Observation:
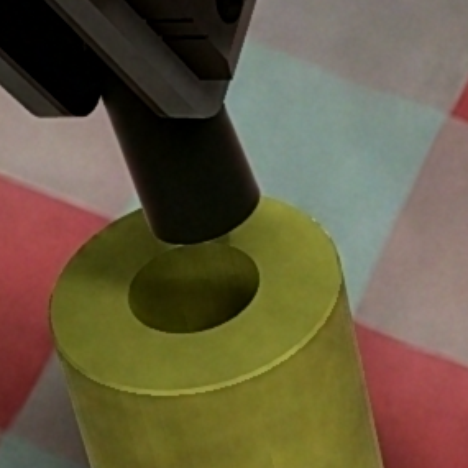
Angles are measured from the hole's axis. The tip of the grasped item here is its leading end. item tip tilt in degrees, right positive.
7
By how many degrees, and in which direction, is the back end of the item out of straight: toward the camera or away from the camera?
8°, away from the camera
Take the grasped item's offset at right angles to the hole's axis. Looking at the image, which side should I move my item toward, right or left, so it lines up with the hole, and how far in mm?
Left, 4 mm
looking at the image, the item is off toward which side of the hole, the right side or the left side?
the right side
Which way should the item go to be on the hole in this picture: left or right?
left
